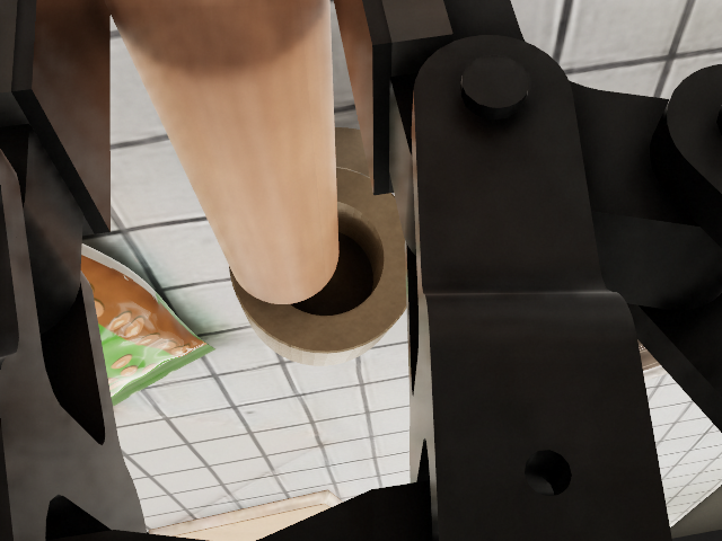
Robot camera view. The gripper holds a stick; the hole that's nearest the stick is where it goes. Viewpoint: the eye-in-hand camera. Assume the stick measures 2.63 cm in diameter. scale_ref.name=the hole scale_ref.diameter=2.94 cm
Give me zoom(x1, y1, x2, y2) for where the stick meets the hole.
zoom(100, 90, 440, 430)
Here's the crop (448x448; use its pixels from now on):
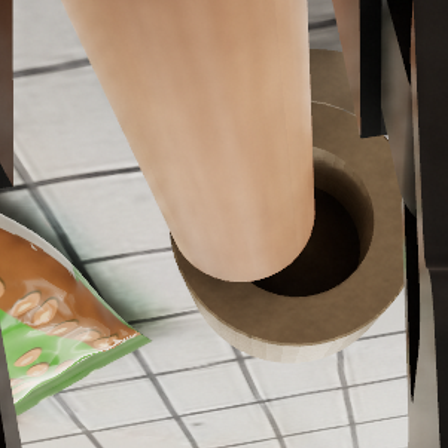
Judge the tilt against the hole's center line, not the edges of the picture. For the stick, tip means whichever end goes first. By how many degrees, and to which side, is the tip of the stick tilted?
3° to the right
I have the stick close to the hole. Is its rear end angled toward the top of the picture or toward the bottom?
Top
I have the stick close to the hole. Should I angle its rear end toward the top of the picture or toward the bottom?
Bottom
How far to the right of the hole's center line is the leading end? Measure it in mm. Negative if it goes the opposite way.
-10.0
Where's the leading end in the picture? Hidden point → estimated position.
(242, 215)
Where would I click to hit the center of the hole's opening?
(296, 219)
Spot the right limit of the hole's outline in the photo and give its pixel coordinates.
(374, 220)
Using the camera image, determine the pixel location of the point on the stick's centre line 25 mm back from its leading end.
(231, 168)
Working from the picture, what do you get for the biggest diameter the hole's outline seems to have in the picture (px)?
156
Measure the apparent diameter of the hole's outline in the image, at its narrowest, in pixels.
151
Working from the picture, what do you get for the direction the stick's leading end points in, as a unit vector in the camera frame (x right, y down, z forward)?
[-0.01, 0.28, 0.96]
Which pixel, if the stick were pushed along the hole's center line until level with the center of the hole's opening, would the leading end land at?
(243, 221)
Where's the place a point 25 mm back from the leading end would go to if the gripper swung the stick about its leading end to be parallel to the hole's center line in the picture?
(240, 184)
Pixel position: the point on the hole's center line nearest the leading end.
(297, 214)
